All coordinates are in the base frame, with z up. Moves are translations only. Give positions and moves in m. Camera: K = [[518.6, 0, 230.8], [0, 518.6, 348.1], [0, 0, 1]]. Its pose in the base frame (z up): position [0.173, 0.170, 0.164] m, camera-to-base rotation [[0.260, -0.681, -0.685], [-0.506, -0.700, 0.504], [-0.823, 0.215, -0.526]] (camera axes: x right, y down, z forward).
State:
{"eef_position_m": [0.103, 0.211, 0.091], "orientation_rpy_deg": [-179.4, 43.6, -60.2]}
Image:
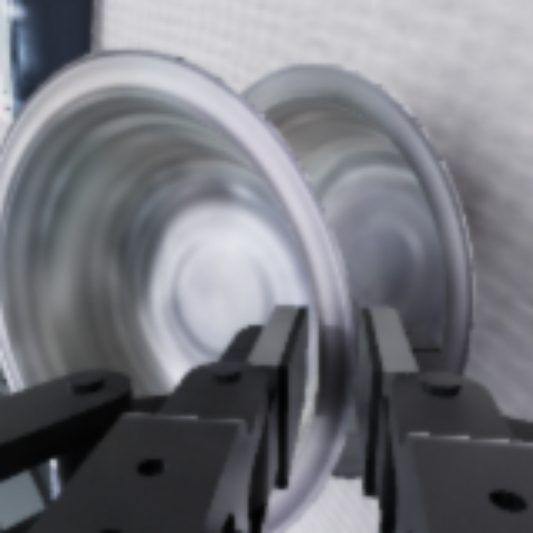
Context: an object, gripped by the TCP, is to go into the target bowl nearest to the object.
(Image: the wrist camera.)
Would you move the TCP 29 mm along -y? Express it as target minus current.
[0.000, -0.029, 0.000]
